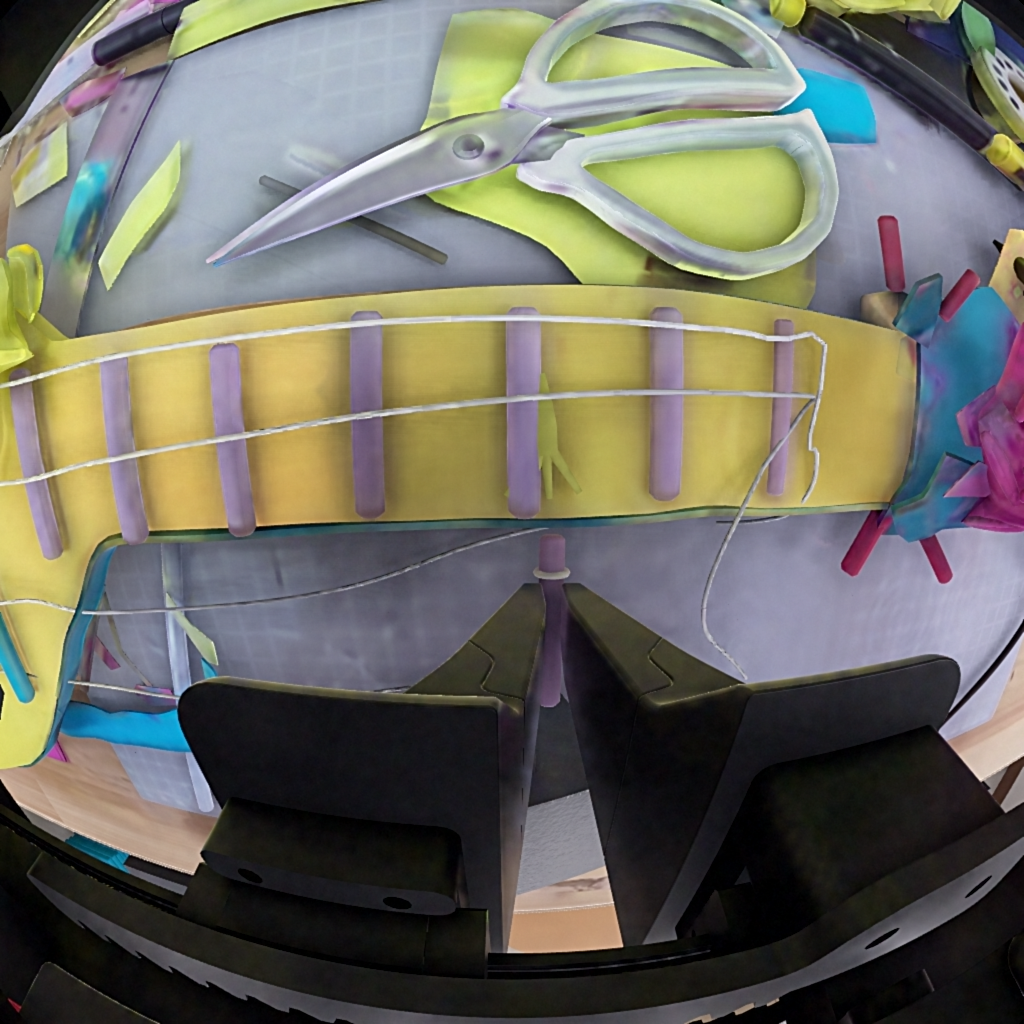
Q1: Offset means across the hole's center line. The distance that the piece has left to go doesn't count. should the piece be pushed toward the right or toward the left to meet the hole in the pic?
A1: toward the left

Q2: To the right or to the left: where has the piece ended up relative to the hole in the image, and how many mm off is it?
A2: To the right, 4.5 mm

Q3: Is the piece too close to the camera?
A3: No.

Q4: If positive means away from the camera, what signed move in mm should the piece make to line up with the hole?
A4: -2.5 mm

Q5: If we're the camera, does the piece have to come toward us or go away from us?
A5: toward us

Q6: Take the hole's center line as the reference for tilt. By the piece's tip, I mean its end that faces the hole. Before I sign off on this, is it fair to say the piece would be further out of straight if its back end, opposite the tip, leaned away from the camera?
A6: Yes

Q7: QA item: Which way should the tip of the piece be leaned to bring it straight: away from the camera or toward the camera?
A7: The tip should be leaned 7.7° away from the camera.
